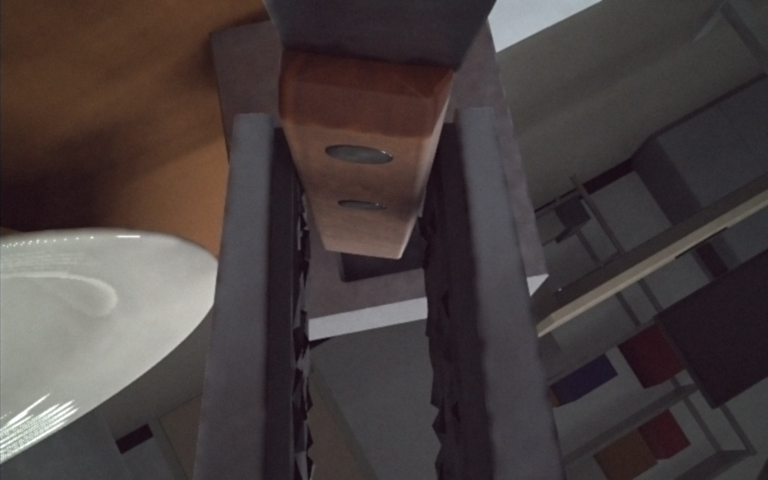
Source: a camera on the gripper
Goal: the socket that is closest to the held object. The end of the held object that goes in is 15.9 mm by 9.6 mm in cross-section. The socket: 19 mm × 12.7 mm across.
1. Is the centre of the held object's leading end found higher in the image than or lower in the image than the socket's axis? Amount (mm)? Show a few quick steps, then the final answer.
Leading end at [368, 230], socket at [380, 245]
Gap along the axis ≈ 15.0 mm
Pushed straight in, it lands at [372, 247]
Its miss has a component of 2.2 px down in the image
Scale that way ≈ 4.74 px/mm
Offset = 2.2 / 4.74 = 0.5 mm
Answer: 0.5 mm lower
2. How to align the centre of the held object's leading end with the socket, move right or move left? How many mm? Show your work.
Leading end at [368, 230], socket at [380, 245]
Gap along the axis ≈ 15.0 mm
Pushed straight in, it lands at [372, 247]
Its miss has a component of 7.6 px left
Scale that way ≈ 4.84 px/mm
Offset = 7.6 / 4.84 = 1.6 mm
Answer: 1.6 mm right
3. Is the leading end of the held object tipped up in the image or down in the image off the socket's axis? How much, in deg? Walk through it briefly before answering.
Leading end at [368, 230]
50 mm back along its center line: [369, 181]
If it were straight, that would be at [346, 142]
The difference has a component of 38.0 px down in the image
At about 7.38 px/mm, that's 38.0 / 7.38 = 5.1 mm
Its back end leans asin(5.1 / 50) = 6° that way, so its leading end points up in the image
Answer: 6° up
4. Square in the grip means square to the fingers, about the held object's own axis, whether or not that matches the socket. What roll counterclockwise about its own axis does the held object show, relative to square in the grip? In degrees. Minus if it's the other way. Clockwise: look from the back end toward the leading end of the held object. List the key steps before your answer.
Across its leading end, its midline runs from [328, 225] to [408, 235]
Square in the fingers, that would run from [328, 232] to [408, 229]
So it's rolled about 9° clockwise
Answer: -9
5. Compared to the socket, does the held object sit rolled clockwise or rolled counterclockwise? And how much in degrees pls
18° clockwise
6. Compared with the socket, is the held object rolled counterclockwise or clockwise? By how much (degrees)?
18° clockwise
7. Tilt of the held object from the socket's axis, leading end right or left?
Left
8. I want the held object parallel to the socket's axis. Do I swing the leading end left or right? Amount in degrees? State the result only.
3° right
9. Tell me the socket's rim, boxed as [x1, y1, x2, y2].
[331, 209, 424, 282]
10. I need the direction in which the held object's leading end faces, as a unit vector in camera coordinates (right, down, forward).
[-0.02, 0.12, 0.99]
